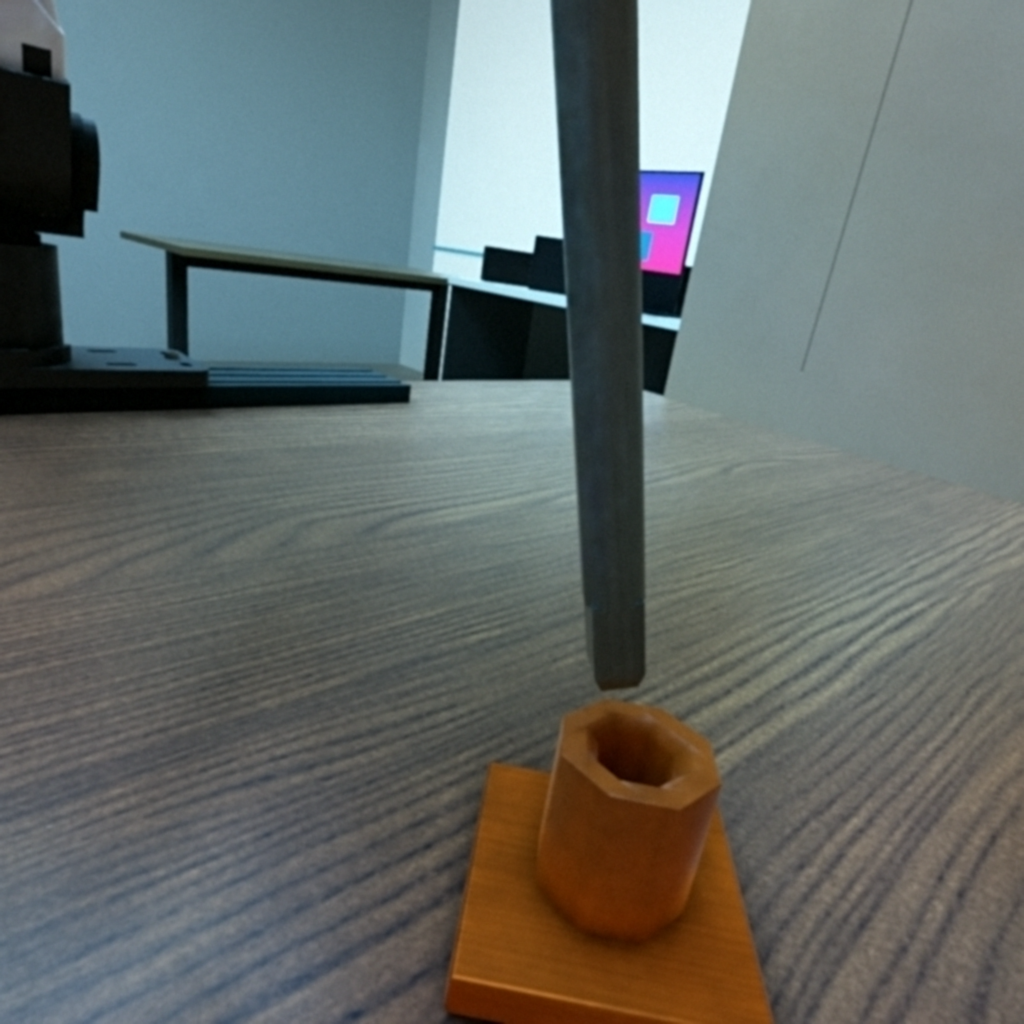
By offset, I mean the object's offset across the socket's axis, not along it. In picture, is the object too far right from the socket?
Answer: No

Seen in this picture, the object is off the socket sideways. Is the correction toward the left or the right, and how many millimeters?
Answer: Toward the right, 6.1 mm

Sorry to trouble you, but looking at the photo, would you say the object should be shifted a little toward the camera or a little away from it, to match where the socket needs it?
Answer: away

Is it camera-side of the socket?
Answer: Yes.

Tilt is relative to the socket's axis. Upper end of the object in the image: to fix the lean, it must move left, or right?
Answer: right

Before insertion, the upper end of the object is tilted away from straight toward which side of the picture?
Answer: Left

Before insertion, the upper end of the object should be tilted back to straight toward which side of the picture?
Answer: Right

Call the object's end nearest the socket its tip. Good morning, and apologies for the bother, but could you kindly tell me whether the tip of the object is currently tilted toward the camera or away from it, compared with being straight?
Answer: Away

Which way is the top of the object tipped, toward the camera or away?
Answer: toward
